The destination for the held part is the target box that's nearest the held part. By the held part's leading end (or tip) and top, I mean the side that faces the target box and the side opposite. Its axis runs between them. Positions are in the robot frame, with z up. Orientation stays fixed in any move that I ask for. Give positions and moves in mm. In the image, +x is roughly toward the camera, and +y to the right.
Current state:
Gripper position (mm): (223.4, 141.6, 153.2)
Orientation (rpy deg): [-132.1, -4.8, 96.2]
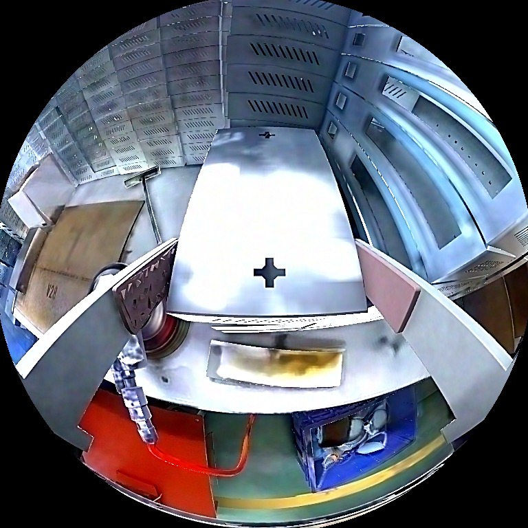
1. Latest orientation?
[-132.1, -4.8, 96.2]

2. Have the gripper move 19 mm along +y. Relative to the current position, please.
(0.0, 19.0, 0.0)

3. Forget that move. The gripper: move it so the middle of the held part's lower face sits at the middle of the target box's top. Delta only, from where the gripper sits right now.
(-4.6, -0.2, -52.9)
